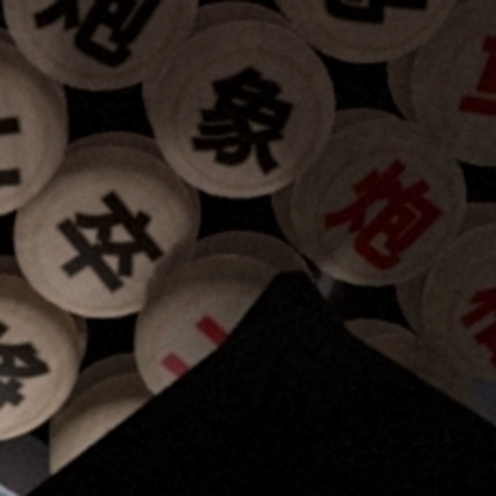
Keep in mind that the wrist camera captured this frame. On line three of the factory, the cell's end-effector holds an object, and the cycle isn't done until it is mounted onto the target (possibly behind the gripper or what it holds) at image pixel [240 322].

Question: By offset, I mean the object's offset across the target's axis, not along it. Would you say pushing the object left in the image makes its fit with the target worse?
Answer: Yes

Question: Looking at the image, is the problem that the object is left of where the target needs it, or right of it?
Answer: It's left of it.

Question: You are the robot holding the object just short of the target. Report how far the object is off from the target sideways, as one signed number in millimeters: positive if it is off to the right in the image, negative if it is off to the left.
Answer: -2.4 mm

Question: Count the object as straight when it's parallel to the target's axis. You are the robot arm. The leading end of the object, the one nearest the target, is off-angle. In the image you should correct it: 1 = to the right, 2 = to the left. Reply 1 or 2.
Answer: 2

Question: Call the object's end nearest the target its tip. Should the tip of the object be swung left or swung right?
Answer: It should be swung left.

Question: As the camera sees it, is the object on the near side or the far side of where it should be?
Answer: the near side

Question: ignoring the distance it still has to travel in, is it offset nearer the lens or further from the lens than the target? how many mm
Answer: nearer the lens, 5.6 mm

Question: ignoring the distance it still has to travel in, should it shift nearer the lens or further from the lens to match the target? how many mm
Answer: further from the lens, 5.6 mm
